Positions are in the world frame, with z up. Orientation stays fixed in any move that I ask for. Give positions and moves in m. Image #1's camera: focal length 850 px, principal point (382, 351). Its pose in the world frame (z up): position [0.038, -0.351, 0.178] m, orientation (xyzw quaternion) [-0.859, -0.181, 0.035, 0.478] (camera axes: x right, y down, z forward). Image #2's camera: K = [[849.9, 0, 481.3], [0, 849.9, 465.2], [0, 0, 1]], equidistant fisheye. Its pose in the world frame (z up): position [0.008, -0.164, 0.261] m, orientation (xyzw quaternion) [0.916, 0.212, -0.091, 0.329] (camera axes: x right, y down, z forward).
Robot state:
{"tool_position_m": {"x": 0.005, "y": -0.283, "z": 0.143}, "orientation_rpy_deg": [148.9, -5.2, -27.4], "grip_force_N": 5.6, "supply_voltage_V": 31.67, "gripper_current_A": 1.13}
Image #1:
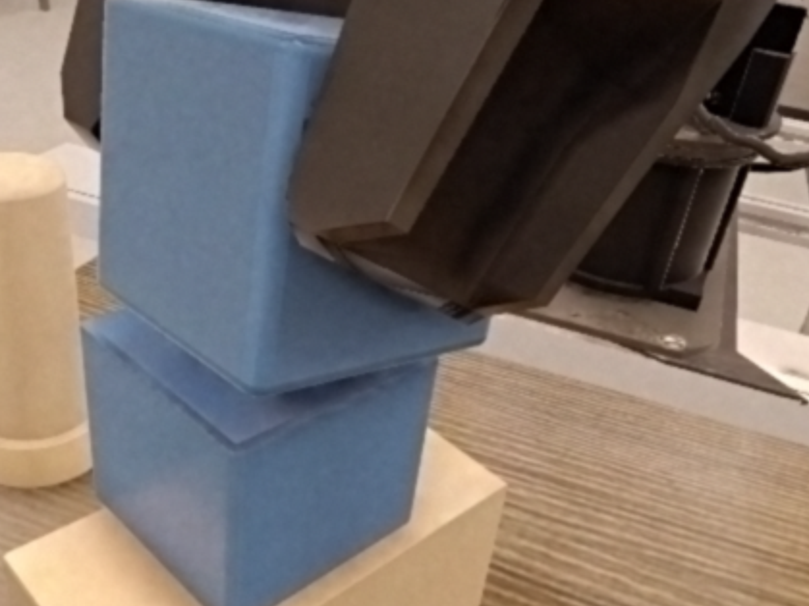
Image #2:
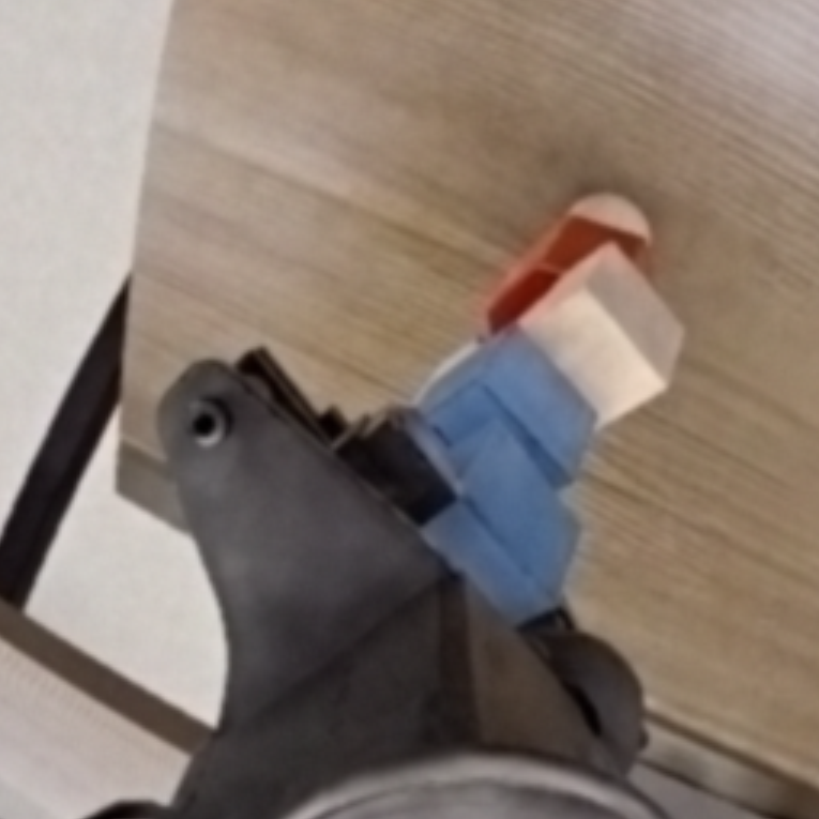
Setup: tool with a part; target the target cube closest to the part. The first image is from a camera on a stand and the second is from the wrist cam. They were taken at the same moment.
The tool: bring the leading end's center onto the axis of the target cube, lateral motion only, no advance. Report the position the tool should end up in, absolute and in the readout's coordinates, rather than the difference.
{"x": -0.001, "y": -0.279, "z": 0.143}
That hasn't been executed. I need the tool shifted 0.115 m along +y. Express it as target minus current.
{"x": 0.000, "y": 0.115, "z": 0.000}
